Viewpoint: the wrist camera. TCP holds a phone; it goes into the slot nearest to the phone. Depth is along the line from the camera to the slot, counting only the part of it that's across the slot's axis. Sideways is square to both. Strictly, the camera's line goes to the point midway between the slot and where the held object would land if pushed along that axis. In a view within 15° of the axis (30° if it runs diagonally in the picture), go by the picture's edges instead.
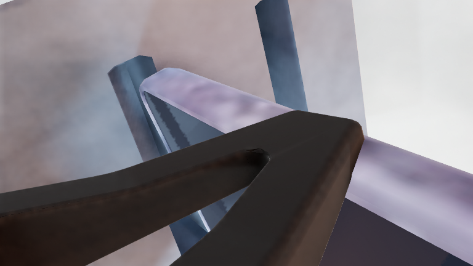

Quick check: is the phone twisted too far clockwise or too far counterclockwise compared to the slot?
counterclockwise

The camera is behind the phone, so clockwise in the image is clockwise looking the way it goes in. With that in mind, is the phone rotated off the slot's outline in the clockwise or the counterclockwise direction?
It's rotated off in the counterclockwise direction.

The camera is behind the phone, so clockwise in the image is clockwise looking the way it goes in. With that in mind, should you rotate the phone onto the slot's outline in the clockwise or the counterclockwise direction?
Rotate it in the clockwise direction.

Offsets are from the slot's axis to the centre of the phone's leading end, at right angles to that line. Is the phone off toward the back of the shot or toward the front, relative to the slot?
Toward the back

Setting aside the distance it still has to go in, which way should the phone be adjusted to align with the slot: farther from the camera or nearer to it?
Nearer

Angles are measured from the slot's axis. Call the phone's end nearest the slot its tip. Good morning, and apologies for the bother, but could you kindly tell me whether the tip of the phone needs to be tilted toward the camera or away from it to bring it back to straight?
Toward

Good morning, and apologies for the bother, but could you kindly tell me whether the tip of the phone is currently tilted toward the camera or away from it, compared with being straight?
Away

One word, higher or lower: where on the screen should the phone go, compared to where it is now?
lower

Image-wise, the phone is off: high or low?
High
